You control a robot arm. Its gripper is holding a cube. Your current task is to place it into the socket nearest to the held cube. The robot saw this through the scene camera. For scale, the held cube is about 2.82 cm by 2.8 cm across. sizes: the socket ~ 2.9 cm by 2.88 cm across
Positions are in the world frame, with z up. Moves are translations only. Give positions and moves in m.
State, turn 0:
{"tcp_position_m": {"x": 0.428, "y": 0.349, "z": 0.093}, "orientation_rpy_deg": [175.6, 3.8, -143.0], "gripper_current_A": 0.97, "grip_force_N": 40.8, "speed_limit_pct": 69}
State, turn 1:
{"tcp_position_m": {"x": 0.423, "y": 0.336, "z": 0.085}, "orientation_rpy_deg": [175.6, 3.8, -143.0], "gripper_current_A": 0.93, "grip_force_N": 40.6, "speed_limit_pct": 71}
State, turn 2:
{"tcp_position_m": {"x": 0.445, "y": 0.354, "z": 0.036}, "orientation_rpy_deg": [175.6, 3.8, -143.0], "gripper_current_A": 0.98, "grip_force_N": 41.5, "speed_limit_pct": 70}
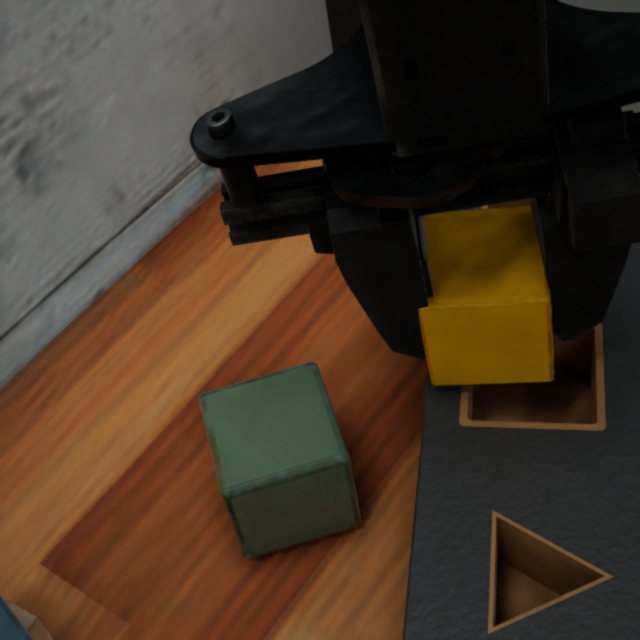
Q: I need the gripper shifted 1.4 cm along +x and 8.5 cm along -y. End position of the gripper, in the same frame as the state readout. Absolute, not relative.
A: {"x": 0.459, "y": 0.269, "z": 0.036}
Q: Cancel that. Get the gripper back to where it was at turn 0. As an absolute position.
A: {"x": 0.428, "y": 0.349, "z": 0.093}
